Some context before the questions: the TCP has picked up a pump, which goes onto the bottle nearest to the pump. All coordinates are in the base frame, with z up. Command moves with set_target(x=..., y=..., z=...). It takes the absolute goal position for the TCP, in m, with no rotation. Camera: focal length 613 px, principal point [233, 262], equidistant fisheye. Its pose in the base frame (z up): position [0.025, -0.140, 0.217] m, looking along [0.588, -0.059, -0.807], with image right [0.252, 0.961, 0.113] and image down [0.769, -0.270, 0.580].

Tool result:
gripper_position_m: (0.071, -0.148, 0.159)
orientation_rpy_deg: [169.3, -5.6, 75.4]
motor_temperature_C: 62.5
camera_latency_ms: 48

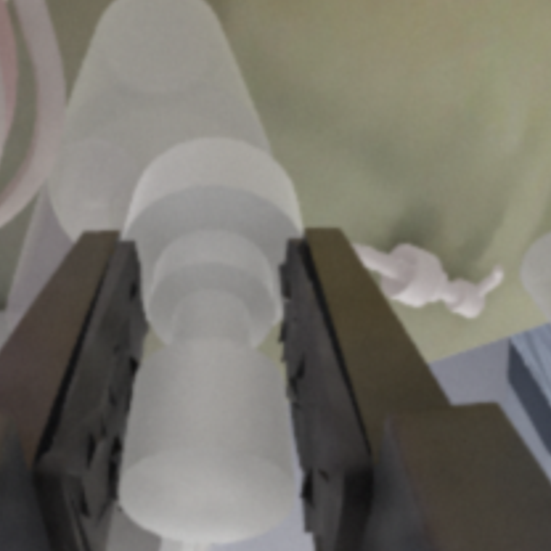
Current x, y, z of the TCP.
(0.071, -0.148, 0.159)

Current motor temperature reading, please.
62.5 C
